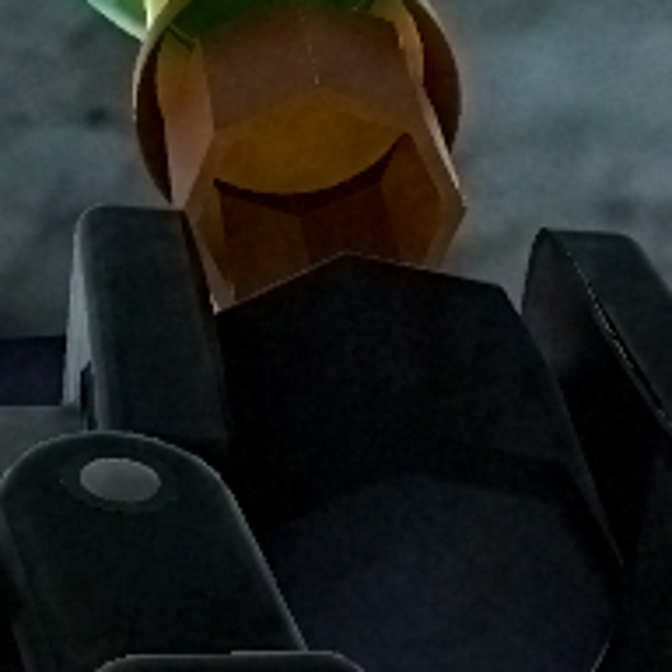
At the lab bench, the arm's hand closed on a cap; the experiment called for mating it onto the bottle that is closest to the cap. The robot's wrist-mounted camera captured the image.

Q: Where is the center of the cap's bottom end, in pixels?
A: (355, 410)
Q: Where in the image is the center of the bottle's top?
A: (321, 218)
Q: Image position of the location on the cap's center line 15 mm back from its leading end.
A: (391, 558)
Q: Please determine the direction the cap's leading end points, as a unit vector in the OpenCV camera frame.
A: [-0.02, -0.52, 0.85]
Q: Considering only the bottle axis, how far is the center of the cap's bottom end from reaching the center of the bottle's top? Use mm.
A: 28.3 mm
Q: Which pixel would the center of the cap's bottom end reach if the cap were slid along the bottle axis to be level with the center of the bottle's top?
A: (311, 208)
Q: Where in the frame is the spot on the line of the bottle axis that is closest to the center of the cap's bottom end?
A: (367, 422)
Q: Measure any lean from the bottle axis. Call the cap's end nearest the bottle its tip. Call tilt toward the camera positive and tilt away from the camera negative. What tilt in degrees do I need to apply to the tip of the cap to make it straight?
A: -4°
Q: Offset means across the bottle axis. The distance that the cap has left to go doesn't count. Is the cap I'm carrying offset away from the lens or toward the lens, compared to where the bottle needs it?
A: It's offset toward the lens.
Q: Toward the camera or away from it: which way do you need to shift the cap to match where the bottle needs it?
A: Away
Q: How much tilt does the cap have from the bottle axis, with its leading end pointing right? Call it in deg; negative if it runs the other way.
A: -1
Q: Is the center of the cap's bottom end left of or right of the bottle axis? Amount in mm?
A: 0.6 mm left
